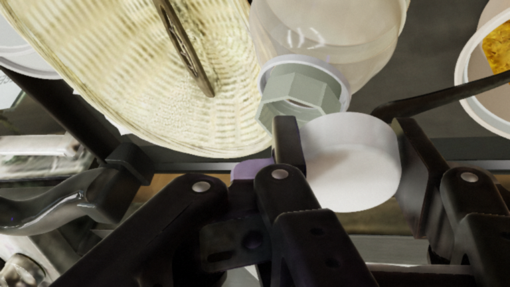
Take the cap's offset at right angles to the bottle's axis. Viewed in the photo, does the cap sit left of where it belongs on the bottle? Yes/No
No

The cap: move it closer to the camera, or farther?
Farther

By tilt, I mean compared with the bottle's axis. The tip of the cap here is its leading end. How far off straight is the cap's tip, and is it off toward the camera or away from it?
8°, away from the camera

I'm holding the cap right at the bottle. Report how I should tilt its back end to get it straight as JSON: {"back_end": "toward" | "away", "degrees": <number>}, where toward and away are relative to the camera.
{"back_end": "away", "degrees": 8}

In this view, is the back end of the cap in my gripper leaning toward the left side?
No

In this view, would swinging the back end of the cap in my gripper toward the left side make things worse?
No
